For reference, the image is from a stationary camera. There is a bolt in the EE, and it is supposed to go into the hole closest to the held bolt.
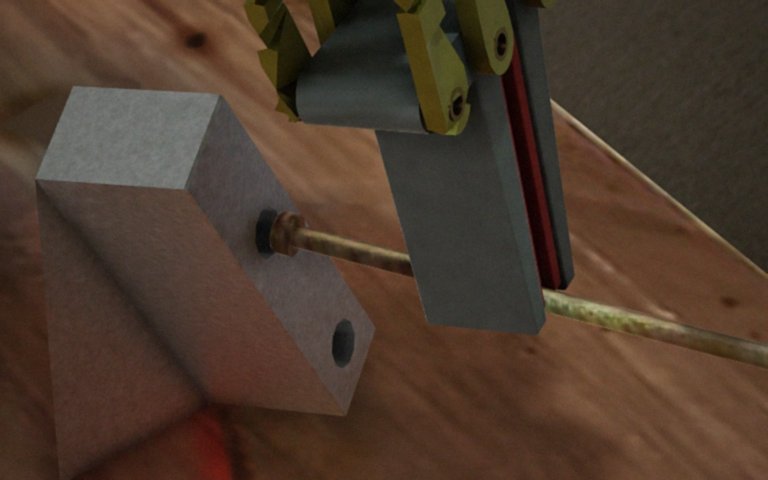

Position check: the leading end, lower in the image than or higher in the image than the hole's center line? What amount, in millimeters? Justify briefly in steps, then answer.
Leading end at (277, 231), hole at (267, 232)
Gap along the axis ≈ 1.9 mm
Pushed straight in, it lands at (268, 230)
Its miss has a component of 2.2 px toward the top of the picture
Scale that way ≈ 5.1 px/mm
Offset = 2.2 / 5.1 = 0.4 mm
Final answer: 0.4 mm higher
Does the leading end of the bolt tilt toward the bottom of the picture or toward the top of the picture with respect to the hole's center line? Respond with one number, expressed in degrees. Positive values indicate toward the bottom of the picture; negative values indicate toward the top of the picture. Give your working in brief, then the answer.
Leading end at (277, 231)
50 mm back along its center line: (514, 292)
If it were straight, that would be at (510, 249)
The difference has a component of 42.8 px toward the bottom of the picture
At about 5.28 px/mm, that's 42.8 / 5.28 = 8.1 mm
Its back end leans asin(8.1 / 50) = 9° that way, so its leading end points toward the top of the picture
Final answer: -9
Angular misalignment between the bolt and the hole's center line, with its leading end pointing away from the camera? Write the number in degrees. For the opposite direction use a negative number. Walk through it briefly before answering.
If it were straight, the bolt would be seen about 62° from end-on
It's seen about 69° from end-on
Its back end leans 69 - 62 = 7° further from the camera, so its leading end points nearer to the camera
Final answer: -7
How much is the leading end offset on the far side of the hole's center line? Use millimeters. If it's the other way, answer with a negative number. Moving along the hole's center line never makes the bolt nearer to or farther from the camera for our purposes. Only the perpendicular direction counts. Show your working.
Leading end at (277, 231), hole at (267, 232)
Gap along the axis ≈ 1.9 mm
Pushed straight in, it lands at (268, 230)
Its miss has a component of 0.4 px further from the camera
Scale that way ≈ 2.41 px/mm
Offset = 0.4 / 2.41 = 0.2 mm
Final answer: 0.2
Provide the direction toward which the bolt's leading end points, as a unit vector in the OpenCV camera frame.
[-0.91, -0.23, 0.33]
